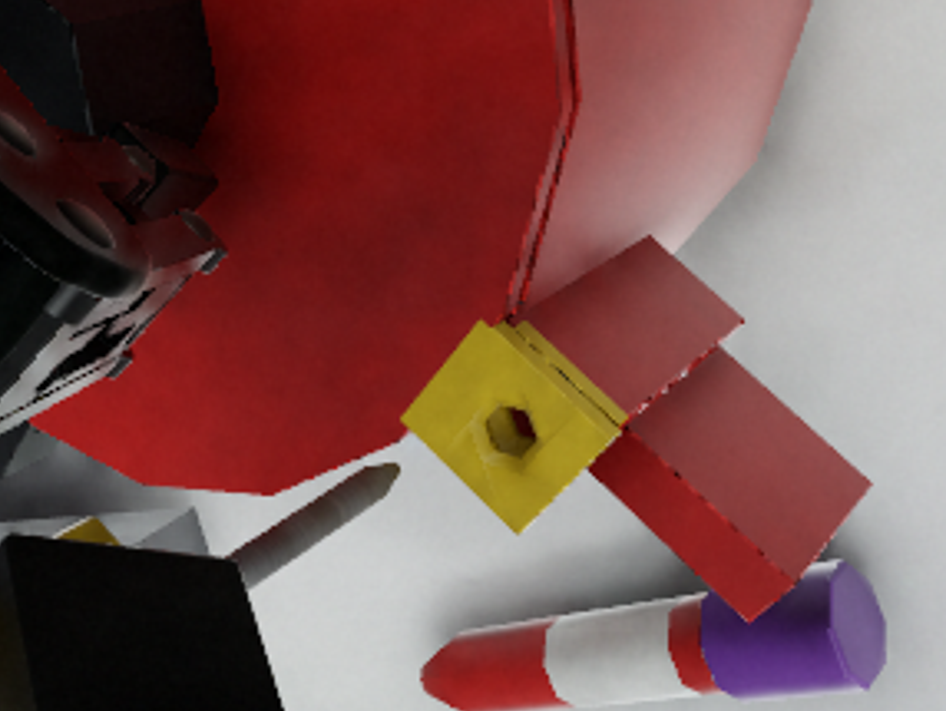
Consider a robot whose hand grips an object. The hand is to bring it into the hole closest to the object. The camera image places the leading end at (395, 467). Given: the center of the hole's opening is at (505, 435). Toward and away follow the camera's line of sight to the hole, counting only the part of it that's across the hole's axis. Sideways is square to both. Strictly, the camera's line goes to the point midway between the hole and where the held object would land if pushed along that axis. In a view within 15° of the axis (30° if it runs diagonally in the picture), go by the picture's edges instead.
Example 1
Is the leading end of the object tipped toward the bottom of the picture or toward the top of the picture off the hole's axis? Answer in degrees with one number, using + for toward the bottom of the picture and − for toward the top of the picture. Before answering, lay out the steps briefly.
Leading end at (395, 467)
20 mm back along its center line: (295, 534)
If it were straight, that would be at (294, 537)
The difference has a component of 1.8 px toward the top of the picture
At about 10.0 px/mm, that's 1.8 / 10.0 = 0.2 mm
Its rear end leans asin(0.2 / 20) = 1° that way, so its leading end points toward the bottom of the picture
Answer: 1
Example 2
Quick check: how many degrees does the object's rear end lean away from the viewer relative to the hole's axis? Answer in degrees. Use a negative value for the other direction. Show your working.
Leading end at (395, 467)
20 mm back along its center line: (295, 534)
If it were straight, that would be at (294, 537)
The difference has a component of 2.5 px toward the viewer
At about 7.38 px/mm, that's 2.5 / 7.38 = 0.3 mm
Its rear end leans asin(0.3 / 20) = 1° that way, so its leading end points away from the viewer
Answer: -1
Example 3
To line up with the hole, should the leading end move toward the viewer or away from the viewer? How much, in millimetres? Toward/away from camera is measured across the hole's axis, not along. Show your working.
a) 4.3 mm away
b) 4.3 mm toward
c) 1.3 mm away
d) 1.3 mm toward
Leading end at (395, 467), hole at (505, 435)
Gap along the axis ≈ 14.3 mm
Pushed straight in, it lands at (458, 424)
Its miss has a component of 31.7 px away from the viewer
Scale that way ≈ 7.31 px/mm
Offset = 31.7 / 7.31 = 4.3 mm
Answer: b
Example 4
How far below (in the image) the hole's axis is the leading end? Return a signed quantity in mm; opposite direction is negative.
-4.1
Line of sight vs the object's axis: 37°
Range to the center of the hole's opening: 16.8 cm
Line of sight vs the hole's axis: 33°
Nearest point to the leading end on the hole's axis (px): (444, 479)
